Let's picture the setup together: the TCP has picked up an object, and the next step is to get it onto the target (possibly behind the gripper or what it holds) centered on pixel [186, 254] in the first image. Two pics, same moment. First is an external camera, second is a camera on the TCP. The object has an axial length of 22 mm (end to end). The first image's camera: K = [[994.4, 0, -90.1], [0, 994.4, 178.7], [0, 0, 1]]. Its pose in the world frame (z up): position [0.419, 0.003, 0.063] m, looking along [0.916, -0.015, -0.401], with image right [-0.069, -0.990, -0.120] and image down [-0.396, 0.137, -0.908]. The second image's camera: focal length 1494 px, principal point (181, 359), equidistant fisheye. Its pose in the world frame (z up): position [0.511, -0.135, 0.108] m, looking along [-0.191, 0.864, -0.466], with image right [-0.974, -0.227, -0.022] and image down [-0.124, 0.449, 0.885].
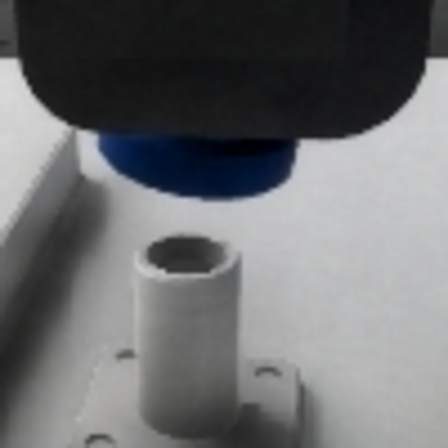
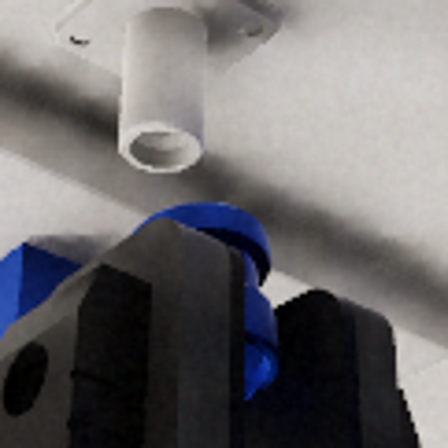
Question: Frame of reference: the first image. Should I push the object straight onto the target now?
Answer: Not yet. Swing the object's tail end 9 deg to the left, pivoting on its leading end. Shift the object 3.9 mm further from the camera. Then guide it straight on.
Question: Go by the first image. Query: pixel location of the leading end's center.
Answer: (191, 157)
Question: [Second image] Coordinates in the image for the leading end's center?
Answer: (196, 246)
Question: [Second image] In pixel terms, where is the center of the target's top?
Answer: (161, 149)
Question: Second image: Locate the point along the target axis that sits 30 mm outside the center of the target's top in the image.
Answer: (151, 427)
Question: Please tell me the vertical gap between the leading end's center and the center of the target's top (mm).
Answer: 10.1 mm
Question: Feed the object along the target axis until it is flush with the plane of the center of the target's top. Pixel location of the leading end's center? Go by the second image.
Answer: (198, 160)
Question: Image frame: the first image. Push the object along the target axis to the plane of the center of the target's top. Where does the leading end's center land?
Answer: (192, 279)
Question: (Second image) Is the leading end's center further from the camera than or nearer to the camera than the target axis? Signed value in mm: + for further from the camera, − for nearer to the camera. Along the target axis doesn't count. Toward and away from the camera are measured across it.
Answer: 1.6
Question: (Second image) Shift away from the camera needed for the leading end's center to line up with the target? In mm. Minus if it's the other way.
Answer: -1.6
